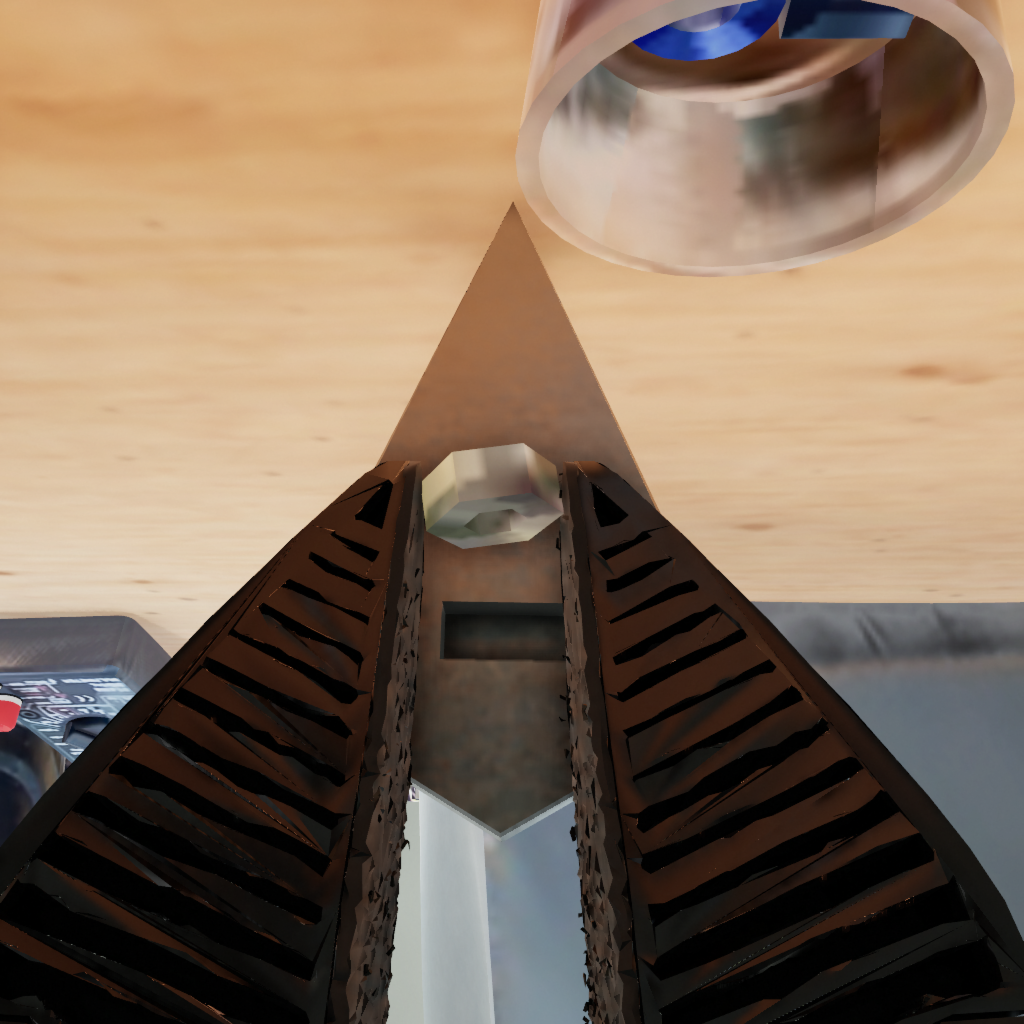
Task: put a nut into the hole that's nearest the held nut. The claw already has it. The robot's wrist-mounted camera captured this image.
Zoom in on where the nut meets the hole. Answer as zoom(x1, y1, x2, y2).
zoom(360, 430, 640, 710)
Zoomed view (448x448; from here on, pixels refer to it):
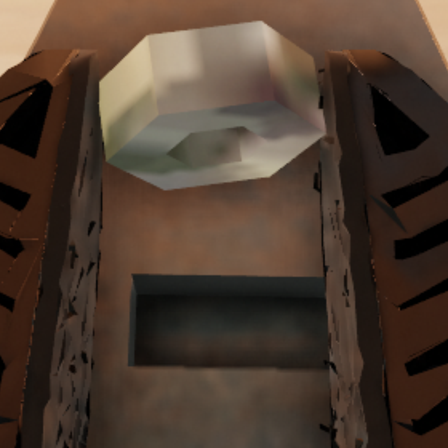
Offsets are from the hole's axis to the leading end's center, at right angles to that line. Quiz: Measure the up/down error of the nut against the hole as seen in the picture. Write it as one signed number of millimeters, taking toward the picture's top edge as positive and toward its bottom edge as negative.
+6.0 mm
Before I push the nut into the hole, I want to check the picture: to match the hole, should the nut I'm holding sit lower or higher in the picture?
lower
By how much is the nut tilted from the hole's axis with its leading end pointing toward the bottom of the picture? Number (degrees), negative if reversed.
6
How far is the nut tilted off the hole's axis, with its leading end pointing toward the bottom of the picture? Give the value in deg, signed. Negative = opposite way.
6
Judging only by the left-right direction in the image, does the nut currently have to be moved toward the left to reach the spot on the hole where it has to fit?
No
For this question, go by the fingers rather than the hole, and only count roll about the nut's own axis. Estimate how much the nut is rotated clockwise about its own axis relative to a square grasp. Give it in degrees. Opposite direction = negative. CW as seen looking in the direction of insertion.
-8
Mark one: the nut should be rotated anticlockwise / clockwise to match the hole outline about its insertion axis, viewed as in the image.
clockwise
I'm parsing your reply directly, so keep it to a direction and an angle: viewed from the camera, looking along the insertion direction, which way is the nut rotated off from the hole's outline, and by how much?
counterclockwise 9°
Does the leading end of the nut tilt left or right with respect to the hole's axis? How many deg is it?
1° left
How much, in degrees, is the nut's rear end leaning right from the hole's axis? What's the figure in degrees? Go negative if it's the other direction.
1
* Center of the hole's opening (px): [231, 321]
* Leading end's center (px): [211, 146]
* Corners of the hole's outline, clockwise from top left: [131, 273], [332, 277], [332, 369], [127, 366]
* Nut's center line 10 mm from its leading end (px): [210, 77]
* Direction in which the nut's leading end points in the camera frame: [-0.01, 0.40, 0.92]
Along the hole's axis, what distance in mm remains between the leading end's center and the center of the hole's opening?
Hard to tell from nearly end-on: probably 20 to 34 mm. A look from the side would help.
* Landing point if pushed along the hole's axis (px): [217, 241]
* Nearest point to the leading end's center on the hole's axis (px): [227, 240]
